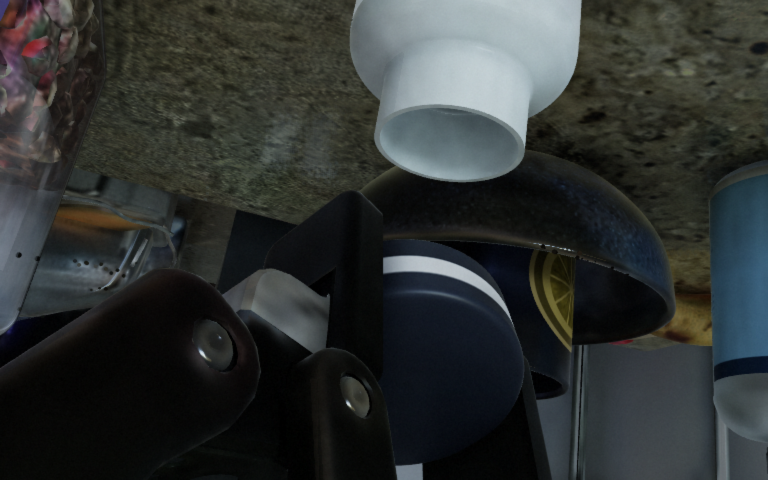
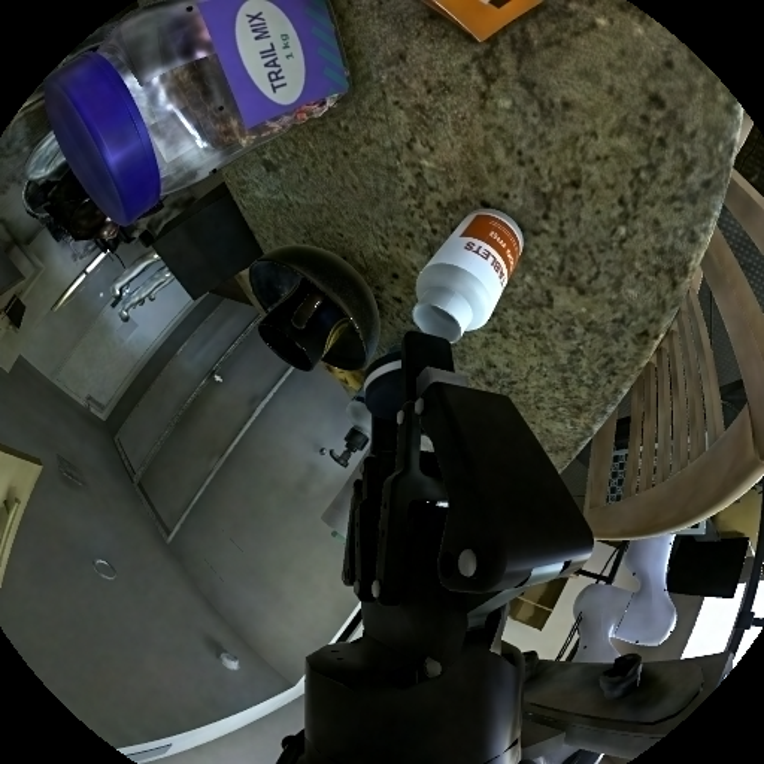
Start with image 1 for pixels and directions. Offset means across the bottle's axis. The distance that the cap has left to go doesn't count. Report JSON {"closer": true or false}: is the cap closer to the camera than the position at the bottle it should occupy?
{"closer": true}

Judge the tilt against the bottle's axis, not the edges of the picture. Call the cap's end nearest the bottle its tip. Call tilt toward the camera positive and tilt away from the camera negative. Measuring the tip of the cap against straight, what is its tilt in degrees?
-37°

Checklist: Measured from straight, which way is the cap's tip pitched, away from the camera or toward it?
The tip is pitched 37° away from the camera.

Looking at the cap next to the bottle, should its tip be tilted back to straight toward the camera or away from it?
Its tip should be tilted back toward the camera.

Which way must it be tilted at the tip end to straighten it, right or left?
right

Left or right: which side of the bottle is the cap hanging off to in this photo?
left
